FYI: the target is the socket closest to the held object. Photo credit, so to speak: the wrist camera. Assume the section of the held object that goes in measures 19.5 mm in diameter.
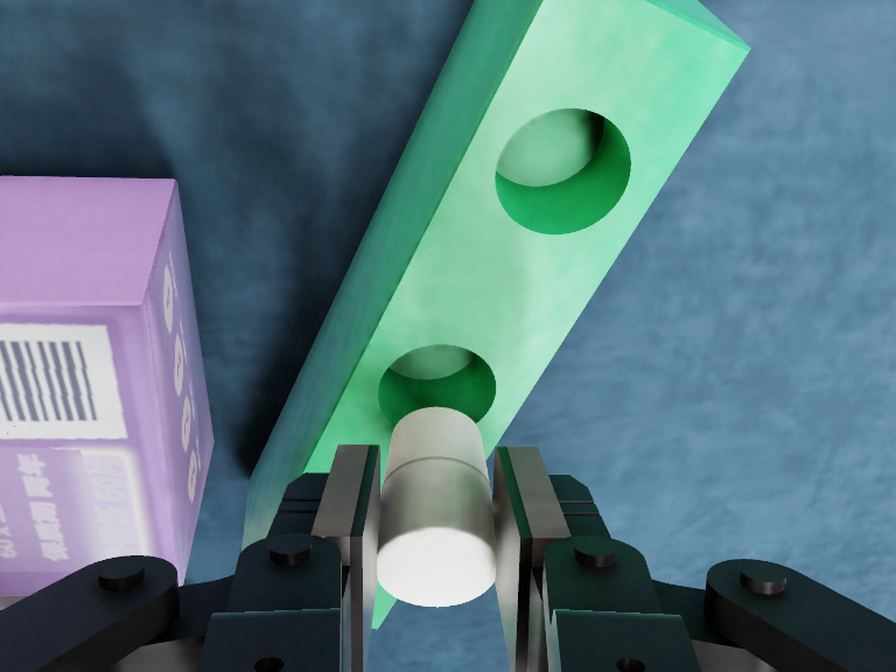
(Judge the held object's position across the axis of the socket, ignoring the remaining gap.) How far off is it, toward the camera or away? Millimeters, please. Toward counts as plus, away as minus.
-8 mm
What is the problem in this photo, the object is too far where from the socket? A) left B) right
A
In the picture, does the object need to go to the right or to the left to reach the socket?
It needs to go to the right.
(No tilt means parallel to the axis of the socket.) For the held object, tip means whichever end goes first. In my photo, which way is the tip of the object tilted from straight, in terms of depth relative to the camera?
Toward the camera
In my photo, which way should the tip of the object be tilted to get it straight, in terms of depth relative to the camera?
Away from the camera
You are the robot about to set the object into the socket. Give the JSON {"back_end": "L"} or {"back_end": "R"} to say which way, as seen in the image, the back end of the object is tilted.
{"back_end": "L"}
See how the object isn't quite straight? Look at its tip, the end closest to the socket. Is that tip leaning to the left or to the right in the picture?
Right
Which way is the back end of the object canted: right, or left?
It's canted left.
